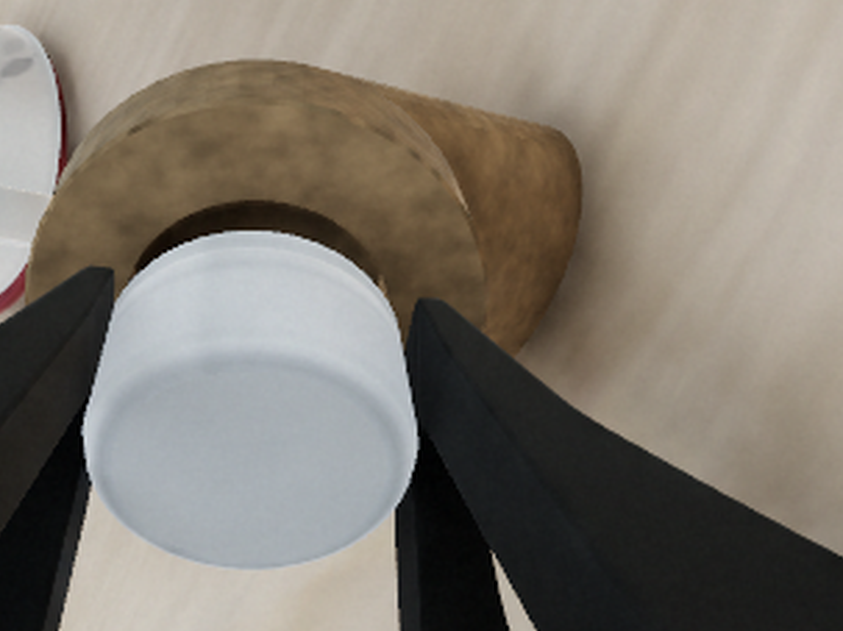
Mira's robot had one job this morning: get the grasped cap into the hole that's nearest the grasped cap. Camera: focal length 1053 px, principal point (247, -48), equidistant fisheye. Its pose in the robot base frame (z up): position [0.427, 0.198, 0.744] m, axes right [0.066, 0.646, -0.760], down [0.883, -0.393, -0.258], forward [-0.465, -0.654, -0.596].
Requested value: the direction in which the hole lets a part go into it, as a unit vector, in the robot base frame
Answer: [-0.63, -0.55, -0.55]
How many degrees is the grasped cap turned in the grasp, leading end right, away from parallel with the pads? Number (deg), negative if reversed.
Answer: -1
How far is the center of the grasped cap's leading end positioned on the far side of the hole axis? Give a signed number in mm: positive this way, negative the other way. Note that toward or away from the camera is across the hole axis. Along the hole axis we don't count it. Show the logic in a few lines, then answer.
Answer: Leading end at (252, 341), hole at (256, 318)
Gap along the axis ≈ 18.1 mm
Pushed straight in, it lands at (255, 265)
Its miss has a component of 52.9 px toward the camera
Scale that way ≈ 6.6 px/mm
Offset = 52.9 / 6.6 = 8.0 mm
Answer: -8.0
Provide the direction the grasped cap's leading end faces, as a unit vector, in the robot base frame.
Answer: [-0.69, -0.51, -0.52]
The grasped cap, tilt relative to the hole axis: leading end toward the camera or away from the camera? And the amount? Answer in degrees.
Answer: Toward, 4°
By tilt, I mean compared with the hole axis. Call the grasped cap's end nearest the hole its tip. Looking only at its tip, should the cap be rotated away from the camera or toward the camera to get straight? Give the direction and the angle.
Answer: Away from the camera, 4°
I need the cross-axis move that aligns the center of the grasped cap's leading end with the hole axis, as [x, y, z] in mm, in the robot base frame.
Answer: [6.2, -4.1, -3.1]
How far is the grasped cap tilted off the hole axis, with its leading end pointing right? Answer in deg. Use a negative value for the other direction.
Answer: 0
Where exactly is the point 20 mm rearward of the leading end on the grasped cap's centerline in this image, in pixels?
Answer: (249, 462)
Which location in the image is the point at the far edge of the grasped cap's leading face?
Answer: (249, 442)
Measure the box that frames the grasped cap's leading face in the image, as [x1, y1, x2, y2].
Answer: [114, 223, 392, 442]
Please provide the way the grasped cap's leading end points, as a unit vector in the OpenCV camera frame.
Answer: [0.02, -0.27, 0.96]
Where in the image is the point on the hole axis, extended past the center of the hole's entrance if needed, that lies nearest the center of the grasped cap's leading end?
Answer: (253, 398)
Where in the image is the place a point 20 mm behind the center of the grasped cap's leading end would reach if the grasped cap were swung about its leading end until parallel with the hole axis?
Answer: (248, 452)
